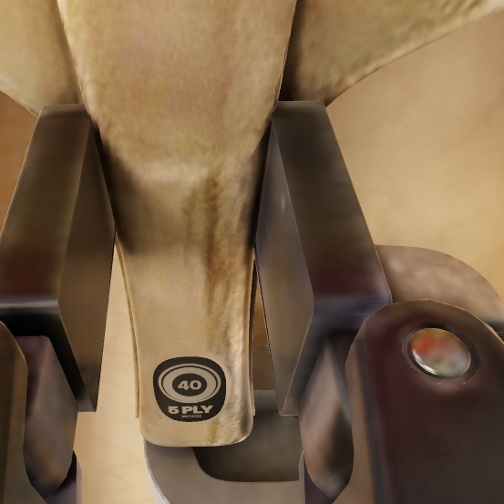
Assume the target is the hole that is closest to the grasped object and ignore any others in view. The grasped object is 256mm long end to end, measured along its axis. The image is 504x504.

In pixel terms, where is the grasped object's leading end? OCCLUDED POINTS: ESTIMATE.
[194, 409]
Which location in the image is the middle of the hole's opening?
[257, 432]
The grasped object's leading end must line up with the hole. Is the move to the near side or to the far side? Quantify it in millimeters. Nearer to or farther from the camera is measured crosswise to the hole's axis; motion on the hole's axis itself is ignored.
4.0 mm to the near side
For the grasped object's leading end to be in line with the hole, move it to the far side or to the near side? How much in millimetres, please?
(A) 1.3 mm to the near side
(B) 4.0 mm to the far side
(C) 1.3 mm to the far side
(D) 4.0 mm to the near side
D
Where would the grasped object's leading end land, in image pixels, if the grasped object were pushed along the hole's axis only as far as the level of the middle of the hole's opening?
[194, 412]
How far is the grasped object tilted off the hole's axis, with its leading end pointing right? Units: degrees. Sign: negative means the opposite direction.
0
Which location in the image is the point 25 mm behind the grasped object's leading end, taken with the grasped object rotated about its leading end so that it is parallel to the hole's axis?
[194, 358]
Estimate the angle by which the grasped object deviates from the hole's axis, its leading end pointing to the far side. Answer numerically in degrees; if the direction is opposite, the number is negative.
-1
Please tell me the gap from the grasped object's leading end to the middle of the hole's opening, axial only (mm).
1.6
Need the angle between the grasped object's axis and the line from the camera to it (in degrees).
31
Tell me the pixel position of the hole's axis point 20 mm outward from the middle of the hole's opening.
[266, 395]
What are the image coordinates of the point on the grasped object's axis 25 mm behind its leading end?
[194, 357]
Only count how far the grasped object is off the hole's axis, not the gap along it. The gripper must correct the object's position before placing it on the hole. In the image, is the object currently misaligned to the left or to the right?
To the left
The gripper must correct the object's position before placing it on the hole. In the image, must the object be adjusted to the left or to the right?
To the right
